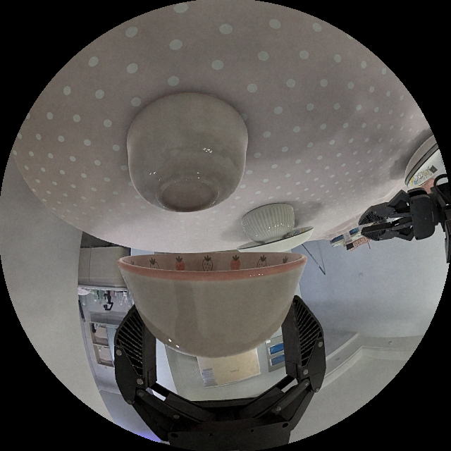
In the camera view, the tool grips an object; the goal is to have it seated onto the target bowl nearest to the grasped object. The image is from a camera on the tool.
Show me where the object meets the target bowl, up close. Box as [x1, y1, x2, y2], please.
[110, 80, 370, 340]
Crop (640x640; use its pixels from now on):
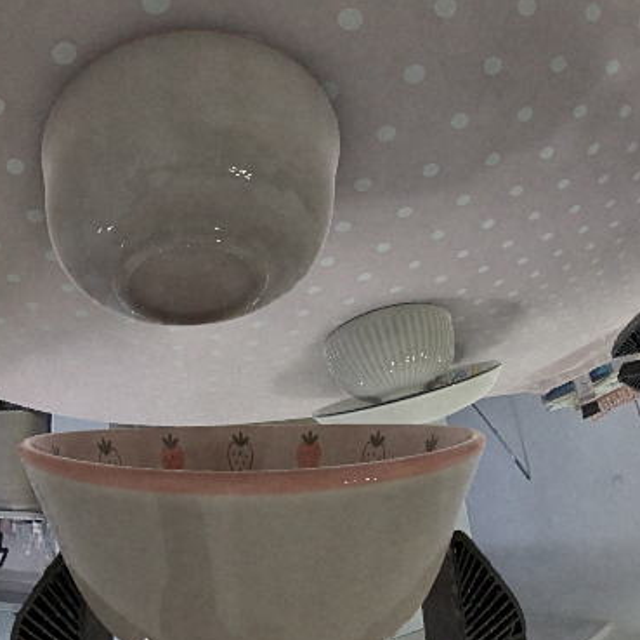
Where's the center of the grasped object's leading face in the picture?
[251, 435]
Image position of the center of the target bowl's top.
[191, 289]
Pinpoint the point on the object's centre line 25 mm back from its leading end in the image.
[254, 519]
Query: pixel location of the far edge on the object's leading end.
[244, 425]
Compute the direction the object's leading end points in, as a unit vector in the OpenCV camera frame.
[-0.02, -0.99, 0.12]
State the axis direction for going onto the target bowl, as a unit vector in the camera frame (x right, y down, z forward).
[-0.15, -0.92, 0.37]
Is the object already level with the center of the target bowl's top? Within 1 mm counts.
No
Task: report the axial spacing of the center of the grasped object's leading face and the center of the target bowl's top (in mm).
48.1
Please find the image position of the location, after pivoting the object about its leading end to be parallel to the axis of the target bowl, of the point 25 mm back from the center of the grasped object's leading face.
[263, 522]
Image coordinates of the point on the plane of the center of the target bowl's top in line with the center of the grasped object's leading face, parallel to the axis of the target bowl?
[235, 291]
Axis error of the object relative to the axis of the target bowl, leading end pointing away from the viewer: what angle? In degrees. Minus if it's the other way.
-16
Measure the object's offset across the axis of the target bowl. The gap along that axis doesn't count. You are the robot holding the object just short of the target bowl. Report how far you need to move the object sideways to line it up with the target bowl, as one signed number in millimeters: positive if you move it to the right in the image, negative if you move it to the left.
-14.4 mm
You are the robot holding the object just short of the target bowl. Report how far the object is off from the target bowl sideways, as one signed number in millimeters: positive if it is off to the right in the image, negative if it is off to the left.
+14.4 mm
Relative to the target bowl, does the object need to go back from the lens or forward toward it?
Forward toward the lens, 3.4 mm.
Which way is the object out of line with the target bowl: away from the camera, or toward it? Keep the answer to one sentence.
It is out of line away from the camera.
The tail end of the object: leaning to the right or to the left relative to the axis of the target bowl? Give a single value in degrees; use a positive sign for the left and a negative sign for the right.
5
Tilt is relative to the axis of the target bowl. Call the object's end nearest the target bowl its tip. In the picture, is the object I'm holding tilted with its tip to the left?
No
